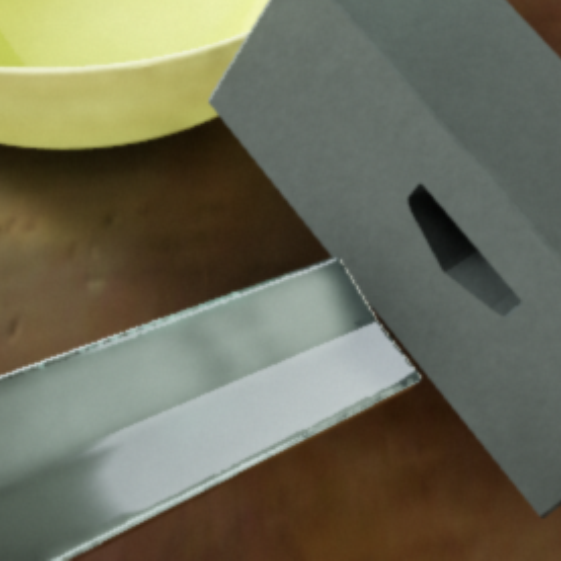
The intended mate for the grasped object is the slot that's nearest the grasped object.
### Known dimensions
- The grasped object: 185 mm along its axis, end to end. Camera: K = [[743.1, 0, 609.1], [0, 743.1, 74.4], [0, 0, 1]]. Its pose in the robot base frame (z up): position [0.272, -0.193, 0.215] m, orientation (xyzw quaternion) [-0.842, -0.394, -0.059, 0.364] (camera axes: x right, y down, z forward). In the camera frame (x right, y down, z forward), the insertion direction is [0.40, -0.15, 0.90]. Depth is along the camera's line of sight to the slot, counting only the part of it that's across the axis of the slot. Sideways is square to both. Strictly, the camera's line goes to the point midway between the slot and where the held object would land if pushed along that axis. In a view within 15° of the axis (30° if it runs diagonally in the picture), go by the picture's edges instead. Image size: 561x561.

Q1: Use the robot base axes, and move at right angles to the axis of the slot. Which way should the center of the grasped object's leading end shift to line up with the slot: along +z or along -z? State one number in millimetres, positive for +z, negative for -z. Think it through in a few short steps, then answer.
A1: Move down in the image ≈ -1.3 mm, along [0.98, -0.09, -0.19]
Move farther from the camera ≈ -2.5 mm, along [-0.21, -0.41, -0.89]
z: -1.3 × -0.19 + -2.5 × -0.89 = 2.5 mm
=> 2.5
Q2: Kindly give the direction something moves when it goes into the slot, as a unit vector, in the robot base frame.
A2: [0.00, 0.91, -0.42]
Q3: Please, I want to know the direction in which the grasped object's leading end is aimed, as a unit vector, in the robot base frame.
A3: [0.09, 0.82, -0.56]
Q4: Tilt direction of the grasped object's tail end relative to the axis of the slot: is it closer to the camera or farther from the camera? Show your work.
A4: If it were straight, the grasped object would be seen about 48° from end-on
It's seen about 41° from end-on
Its tail end leans 48 - 41 = 7° closer to the camera, so its leading end points farther from the camera
=> closer
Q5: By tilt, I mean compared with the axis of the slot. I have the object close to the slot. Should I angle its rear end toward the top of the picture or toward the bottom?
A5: Bottom
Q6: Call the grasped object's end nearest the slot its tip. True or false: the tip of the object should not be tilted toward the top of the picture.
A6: False
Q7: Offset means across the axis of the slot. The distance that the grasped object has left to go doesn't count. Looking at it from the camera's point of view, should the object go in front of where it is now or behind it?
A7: front
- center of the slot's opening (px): [457, 256]
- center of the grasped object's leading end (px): [377, 320]
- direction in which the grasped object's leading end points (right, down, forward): [0.35, 0.03, 0.94]
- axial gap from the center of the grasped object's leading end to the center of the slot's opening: 14.7 mm
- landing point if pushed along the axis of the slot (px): [450, 272]
